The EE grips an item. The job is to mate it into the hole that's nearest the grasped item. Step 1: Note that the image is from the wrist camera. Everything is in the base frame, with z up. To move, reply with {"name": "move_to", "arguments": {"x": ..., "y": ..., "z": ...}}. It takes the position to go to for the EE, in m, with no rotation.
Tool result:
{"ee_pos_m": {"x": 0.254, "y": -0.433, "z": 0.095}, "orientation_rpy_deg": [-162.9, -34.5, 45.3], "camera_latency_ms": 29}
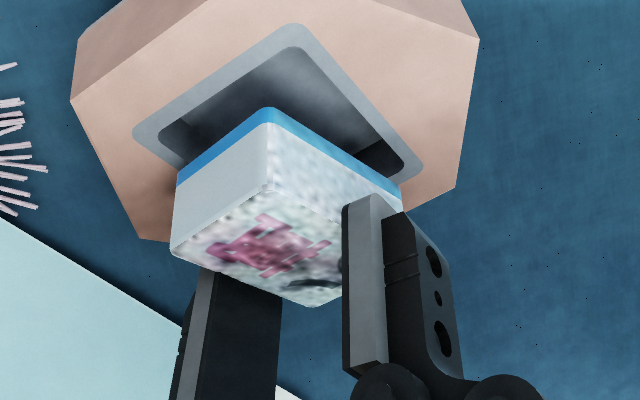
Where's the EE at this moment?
{"x": 0.254, "y": -0.433, "z": 0.095}
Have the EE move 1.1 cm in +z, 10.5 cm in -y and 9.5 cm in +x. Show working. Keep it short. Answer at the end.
Now at {"x": 0.254, "y": -0.433, "z": 0.095}
Move by {"x": 0.095, "y": -0.105, "z": 0.011}
x: 0.254 + 0.095 = 0.349
y: -0.433 - 0.105 = -0.538
z: 0.095 + 0.011 = 0.106
=> {"name": "move_to", "arguments": {"x": 0.349, "y": -0.538, "z": 0.106}}
